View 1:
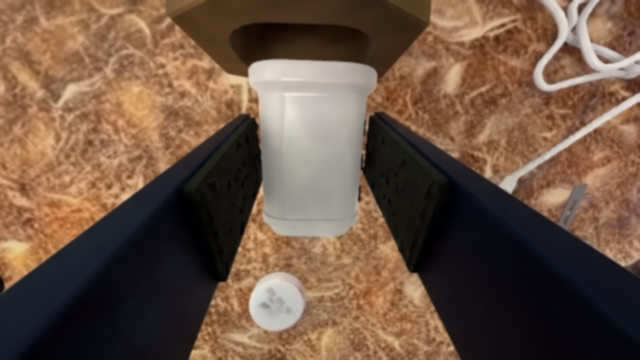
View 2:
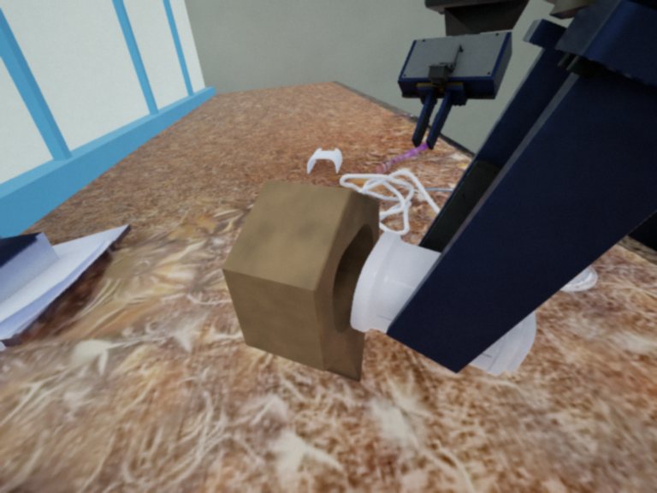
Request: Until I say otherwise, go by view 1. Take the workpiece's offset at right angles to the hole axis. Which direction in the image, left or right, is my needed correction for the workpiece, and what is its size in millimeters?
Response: Left, 3 mm
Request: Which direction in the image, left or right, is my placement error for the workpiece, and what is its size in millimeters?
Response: Right, 3 mm
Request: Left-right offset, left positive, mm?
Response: -3 mm
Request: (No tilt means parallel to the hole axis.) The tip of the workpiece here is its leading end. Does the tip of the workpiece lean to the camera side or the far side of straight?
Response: It leans to the camera side, by 8.4°.
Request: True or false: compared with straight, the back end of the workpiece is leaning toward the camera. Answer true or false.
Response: false
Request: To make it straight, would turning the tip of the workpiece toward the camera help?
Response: No
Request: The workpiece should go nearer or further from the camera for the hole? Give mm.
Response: Nearer, 2 mm.
